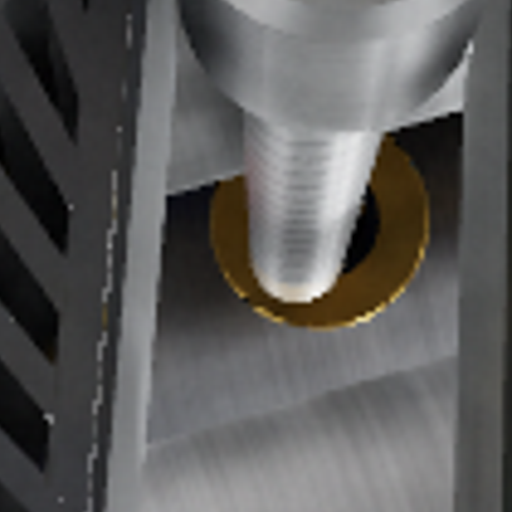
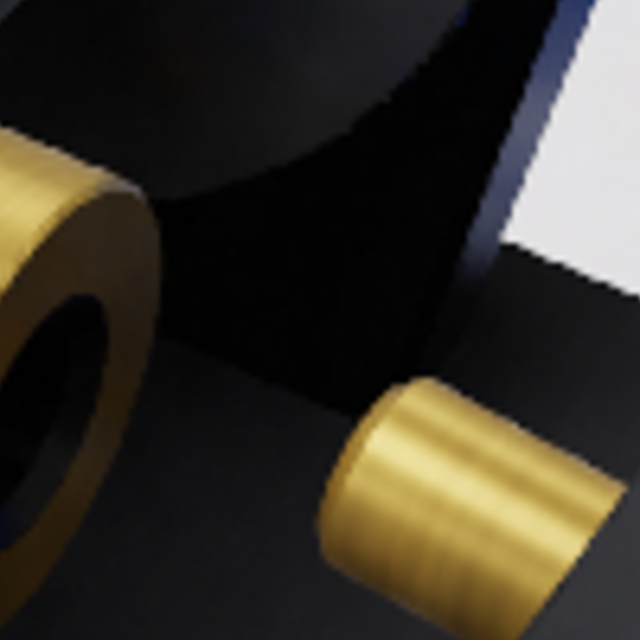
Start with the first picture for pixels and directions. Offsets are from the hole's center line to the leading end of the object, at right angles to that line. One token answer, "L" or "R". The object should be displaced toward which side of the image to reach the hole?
R

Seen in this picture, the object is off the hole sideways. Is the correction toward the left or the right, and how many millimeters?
Toward the right, 2 mm

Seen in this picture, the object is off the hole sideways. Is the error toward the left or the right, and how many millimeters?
Toward the left, 2 mm

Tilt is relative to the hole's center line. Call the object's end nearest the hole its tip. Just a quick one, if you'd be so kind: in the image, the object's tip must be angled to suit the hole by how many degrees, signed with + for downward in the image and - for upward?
-5°

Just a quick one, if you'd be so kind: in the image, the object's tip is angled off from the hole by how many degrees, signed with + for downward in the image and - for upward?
+5°

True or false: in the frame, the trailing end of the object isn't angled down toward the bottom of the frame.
True

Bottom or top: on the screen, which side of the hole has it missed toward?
bottom

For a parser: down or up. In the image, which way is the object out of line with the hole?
down

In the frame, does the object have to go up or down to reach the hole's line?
It has to go up in the frame.
